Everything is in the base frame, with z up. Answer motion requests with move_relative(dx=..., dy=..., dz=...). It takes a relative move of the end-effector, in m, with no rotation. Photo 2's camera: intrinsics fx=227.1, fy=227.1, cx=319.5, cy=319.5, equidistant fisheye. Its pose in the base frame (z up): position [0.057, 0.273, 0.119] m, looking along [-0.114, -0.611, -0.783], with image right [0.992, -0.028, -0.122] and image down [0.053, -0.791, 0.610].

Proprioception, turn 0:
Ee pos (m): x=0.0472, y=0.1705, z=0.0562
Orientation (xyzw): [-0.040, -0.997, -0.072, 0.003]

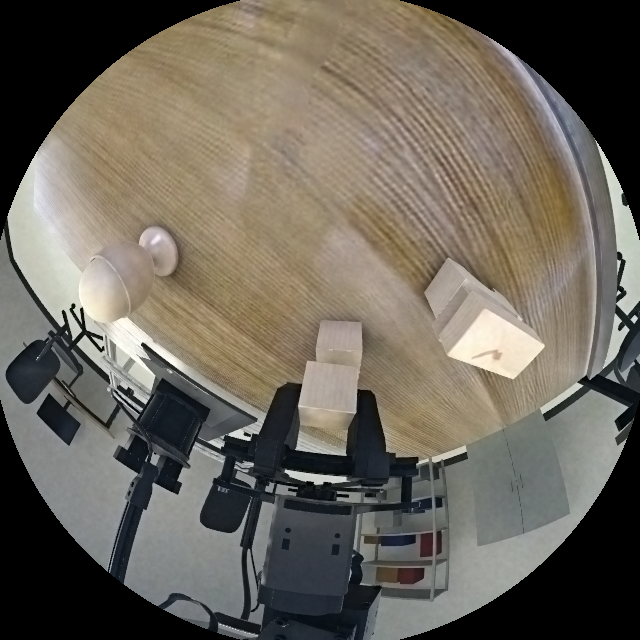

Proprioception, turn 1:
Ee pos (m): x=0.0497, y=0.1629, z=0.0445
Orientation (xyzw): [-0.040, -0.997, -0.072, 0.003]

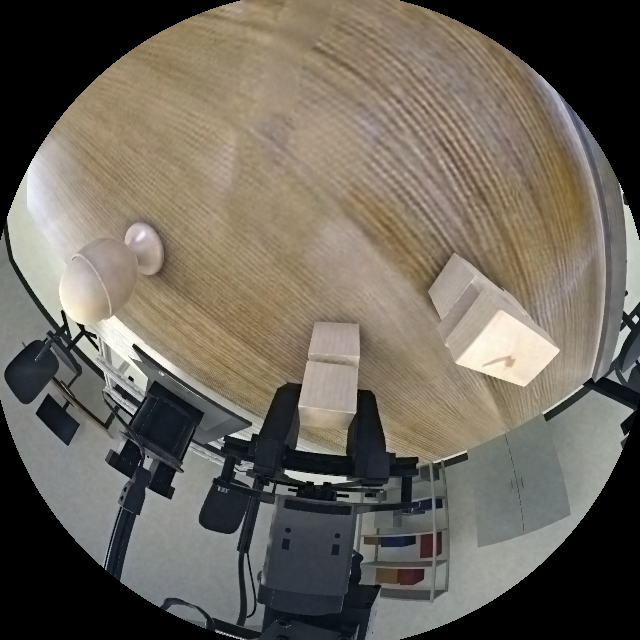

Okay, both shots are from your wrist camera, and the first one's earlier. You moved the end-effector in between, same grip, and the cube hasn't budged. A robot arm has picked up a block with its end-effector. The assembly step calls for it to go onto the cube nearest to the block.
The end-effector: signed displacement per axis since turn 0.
x=0.0025, y=-0.0076, z=-0.0117
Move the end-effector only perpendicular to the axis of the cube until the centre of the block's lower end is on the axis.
move_relative(dx=0.0018, dy=0.0021, dz=0.0000)
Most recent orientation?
[-0.040, -0.997, -0.072, 0.003]
